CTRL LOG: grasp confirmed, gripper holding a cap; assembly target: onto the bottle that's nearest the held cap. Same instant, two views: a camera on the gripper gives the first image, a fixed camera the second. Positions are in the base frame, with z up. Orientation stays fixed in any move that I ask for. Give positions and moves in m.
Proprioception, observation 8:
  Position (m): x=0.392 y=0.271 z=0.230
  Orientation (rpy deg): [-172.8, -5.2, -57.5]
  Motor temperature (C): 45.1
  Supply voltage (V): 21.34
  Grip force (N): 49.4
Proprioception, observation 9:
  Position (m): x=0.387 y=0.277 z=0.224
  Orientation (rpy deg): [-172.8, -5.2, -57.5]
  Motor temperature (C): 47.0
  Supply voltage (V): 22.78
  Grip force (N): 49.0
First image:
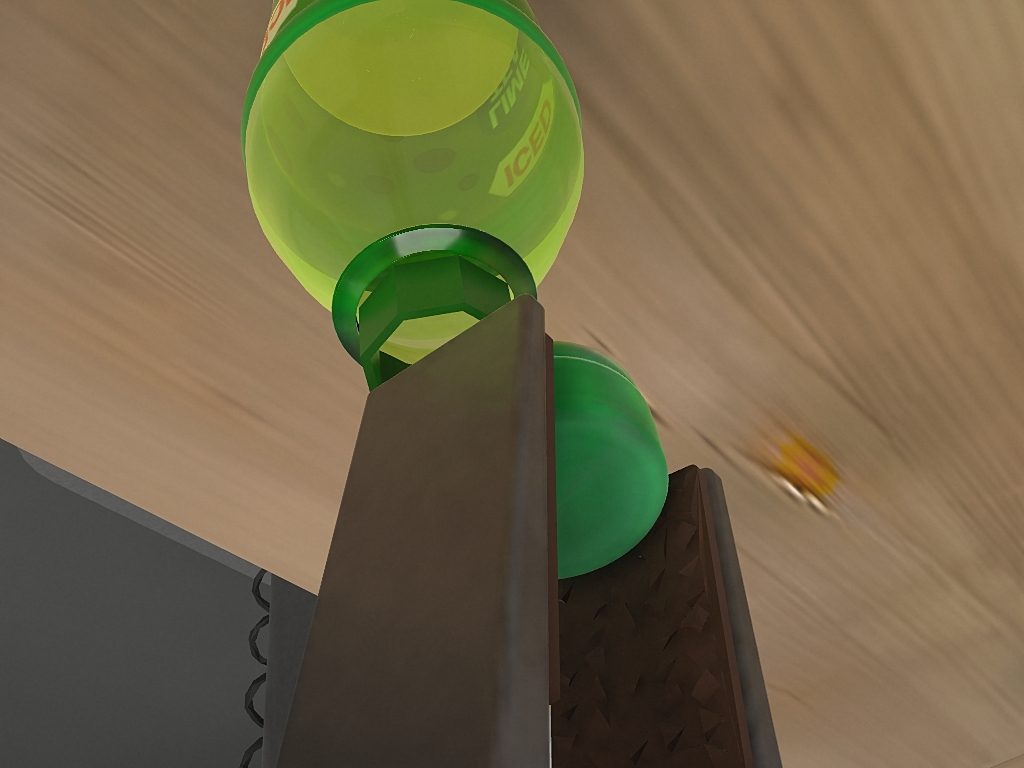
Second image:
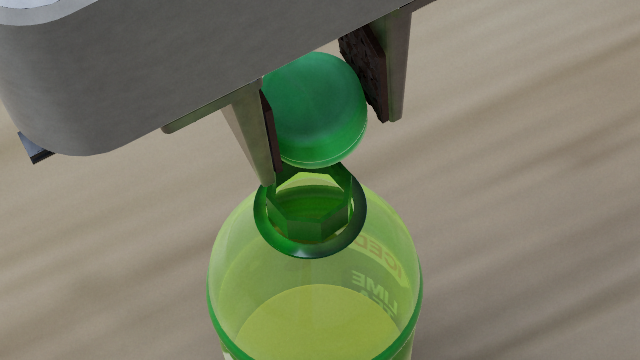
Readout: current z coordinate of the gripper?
0.224

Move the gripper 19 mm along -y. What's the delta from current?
x=0.000 y=-0.019 z=0.000
